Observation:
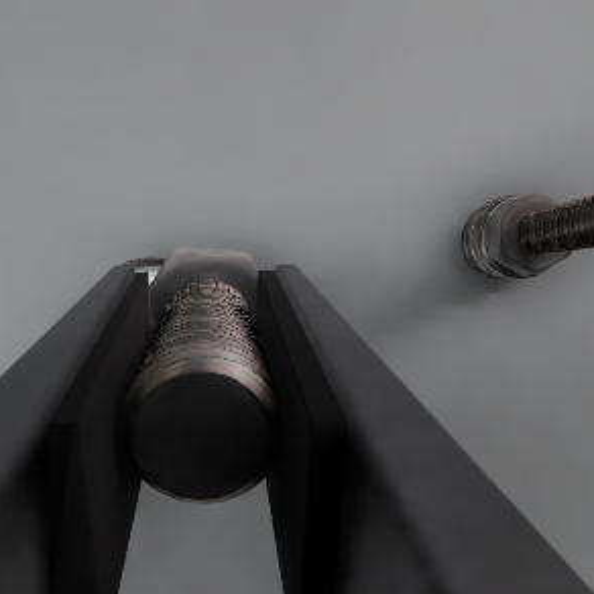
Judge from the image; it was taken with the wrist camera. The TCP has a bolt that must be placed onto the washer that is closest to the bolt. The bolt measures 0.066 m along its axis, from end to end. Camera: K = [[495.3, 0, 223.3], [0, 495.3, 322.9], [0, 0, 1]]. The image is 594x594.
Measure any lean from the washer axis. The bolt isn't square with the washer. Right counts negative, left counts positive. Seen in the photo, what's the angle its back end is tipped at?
-4°
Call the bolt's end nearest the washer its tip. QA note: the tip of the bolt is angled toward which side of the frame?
Left
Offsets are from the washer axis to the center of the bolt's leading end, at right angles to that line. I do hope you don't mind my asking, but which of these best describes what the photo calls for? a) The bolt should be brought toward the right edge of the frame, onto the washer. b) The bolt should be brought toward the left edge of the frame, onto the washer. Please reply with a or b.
b
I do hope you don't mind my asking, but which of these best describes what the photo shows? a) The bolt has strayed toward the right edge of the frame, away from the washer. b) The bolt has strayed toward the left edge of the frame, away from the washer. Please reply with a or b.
a
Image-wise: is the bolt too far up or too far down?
Too far up
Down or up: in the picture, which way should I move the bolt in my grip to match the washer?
down
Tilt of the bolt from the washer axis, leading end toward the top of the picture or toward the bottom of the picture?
Up
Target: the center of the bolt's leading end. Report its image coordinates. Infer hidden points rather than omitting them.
[207, 310]
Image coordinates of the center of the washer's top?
[150, 330]
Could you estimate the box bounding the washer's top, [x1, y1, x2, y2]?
[79, 257, 223, 402]
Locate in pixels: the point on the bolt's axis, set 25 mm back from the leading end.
[206, 338]
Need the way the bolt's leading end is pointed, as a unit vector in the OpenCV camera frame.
[-0.02, -0.24, 0.97]
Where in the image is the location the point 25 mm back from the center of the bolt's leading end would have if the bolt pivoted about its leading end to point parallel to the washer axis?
[196, 314]
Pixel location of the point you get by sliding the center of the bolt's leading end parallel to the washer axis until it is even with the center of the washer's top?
[209, 310]
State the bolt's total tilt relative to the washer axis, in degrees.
11
